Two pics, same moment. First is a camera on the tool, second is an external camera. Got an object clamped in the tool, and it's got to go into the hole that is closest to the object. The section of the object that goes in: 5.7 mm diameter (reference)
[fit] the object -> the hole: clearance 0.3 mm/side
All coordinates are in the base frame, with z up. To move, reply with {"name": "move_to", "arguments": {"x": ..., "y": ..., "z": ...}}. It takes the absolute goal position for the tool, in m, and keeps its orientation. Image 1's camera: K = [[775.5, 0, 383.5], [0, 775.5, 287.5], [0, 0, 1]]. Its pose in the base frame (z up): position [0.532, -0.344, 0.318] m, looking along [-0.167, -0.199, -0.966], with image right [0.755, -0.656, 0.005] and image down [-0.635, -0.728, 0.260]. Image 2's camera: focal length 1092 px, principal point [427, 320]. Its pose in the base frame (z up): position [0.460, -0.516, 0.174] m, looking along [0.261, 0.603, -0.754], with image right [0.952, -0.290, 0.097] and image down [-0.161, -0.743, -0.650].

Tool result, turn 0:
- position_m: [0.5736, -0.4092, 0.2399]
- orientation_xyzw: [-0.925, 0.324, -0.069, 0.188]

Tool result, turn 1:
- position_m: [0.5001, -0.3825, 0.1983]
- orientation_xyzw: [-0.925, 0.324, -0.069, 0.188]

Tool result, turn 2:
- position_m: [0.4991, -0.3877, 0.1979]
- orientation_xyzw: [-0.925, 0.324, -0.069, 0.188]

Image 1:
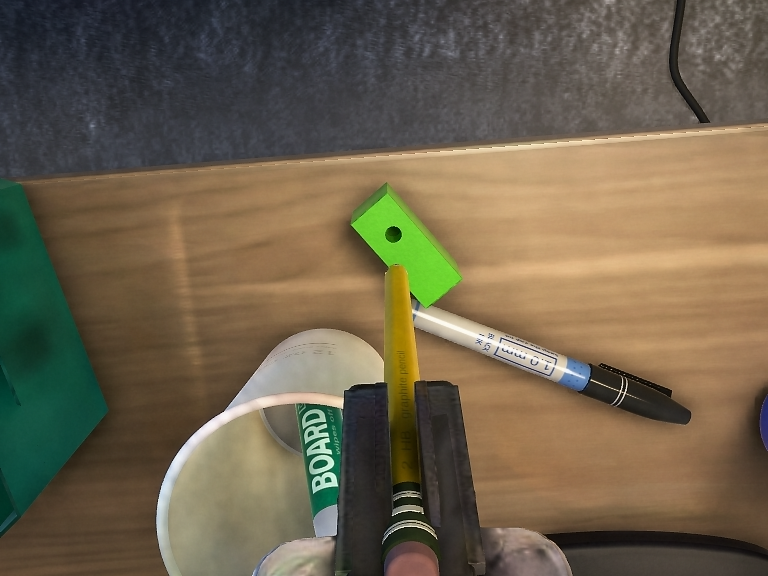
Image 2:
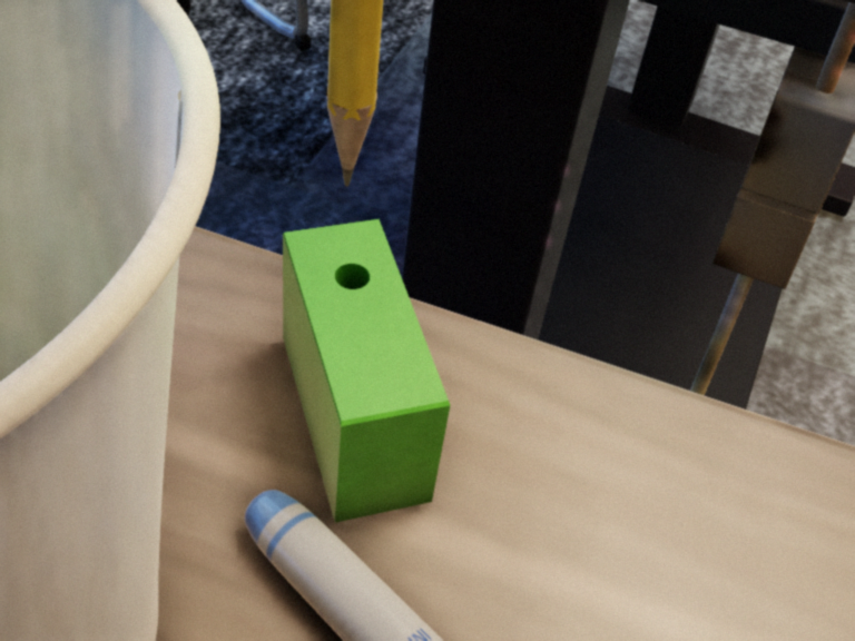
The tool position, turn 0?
[0.5736, -0.4092, 0.2399]

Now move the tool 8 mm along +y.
{"name": "move_to", "arguments": {"x": 0.4991, "y": -0.3797, "z": 0.1979}}

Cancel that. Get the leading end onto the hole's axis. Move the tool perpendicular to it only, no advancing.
{"name": "move_to", "arguments": {"x": 0.5023, "y": -0.3834, "z": 0.1979}}

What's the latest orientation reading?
[-0.925, 0.324, -0.069, 0.188]
